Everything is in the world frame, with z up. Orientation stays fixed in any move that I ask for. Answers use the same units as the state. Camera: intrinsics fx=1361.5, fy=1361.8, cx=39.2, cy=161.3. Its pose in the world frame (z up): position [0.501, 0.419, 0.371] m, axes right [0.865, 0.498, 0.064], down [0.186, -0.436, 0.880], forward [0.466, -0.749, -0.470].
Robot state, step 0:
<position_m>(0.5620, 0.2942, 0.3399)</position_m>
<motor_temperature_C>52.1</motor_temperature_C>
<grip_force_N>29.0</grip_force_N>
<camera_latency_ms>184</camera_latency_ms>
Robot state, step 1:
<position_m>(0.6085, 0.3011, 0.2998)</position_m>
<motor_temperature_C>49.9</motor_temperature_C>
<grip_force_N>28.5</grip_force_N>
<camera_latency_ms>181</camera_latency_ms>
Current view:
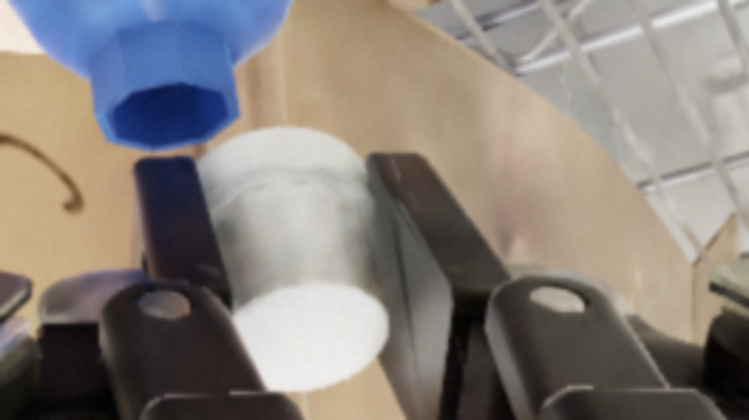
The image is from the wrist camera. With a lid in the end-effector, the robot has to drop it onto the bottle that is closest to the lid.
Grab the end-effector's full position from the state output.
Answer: (0.6085, 0.3011, 0.2998)

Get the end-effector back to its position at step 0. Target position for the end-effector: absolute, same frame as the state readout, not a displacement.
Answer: (0.5620, 0.2942, 0.3399)

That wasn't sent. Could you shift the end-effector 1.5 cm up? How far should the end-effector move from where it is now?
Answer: (0.0000, 0.0000, 0.0150)

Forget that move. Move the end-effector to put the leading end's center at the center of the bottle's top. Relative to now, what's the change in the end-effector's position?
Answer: (-0.0082, -0.0078, -0.0140)
